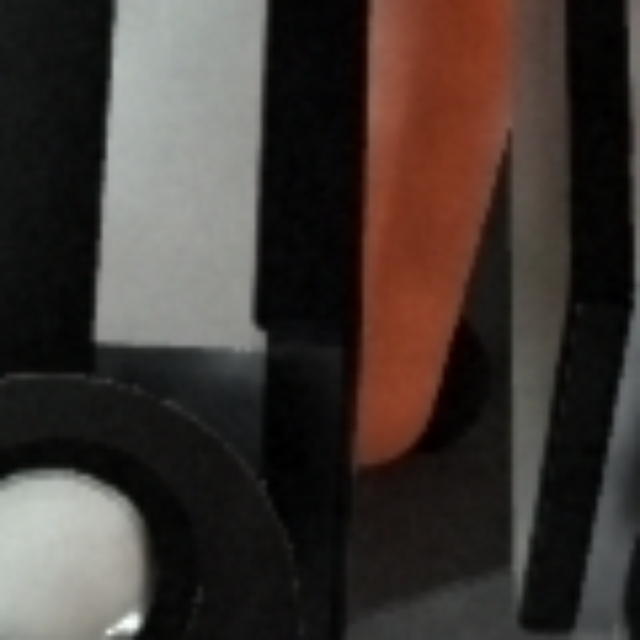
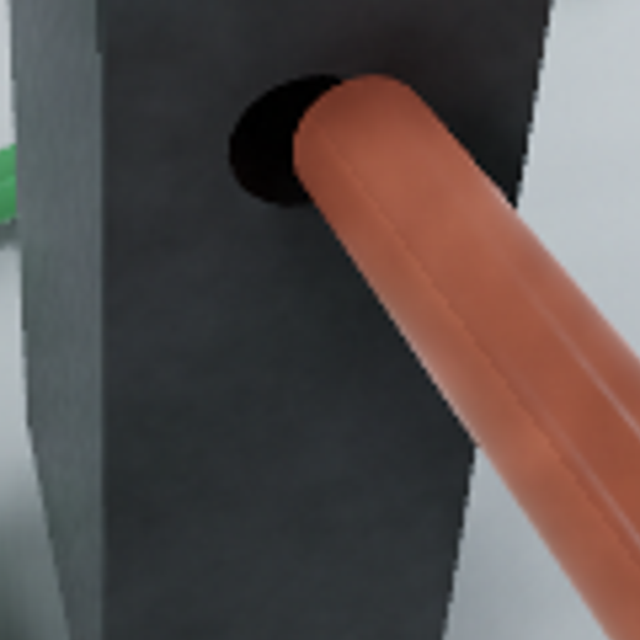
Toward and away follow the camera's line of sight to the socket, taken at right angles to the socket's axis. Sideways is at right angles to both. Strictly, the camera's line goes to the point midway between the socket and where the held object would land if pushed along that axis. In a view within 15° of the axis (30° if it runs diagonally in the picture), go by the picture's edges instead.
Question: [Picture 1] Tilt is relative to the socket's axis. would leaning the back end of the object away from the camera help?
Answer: yes
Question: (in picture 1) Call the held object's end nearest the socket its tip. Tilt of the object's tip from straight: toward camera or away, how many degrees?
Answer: Away, 8°
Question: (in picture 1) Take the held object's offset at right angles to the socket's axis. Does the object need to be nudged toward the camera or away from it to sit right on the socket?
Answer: Away from it
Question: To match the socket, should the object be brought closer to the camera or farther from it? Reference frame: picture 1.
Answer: Farther
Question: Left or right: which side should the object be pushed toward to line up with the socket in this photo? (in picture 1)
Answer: right
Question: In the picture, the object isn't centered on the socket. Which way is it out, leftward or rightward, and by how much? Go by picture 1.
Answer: Leftward, 2.2 mm
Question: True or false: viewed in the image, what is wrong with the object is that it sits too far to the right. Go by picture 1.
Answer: False
